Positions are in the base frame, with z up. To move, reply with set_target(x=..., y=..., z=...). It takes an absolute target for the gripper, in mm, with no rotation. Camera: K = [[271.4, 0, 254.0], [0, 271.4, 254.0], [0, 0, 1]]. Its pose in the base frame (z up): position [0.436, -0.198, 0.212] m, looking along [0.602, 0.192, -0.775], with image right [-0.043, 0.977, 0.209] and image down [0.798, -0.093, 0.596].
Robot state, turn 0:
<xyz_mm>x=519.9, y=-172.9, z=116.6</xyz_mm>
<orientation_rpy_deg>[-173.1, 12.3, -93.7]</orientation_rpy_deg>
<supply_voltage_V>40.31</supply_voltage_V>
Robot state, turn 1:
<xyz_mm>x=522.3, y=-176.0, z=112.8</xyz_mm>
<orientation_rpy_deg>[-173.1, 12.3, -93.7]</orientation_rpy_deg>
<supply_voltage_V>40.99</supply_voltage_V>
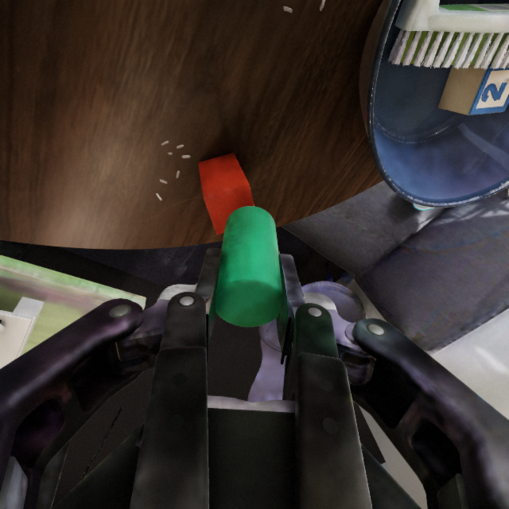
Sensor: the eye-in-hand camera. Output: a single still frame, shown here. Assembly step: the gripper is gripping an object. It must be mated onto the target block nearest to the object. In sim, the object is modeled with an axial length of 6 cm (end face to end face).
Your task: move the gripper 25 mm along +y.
set_target(x=522.3, y=-151.0, z=112.8)

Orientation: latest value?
[-173.1, 12.3, -93.7]

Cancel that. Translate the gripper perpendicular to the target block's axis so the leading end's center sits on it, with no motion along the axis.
set_target(x=520.6, y=-184.0, z=112.8)

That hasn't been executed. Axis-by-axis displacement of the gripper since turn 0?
x=2.4, y=-3.1, z=-3.8
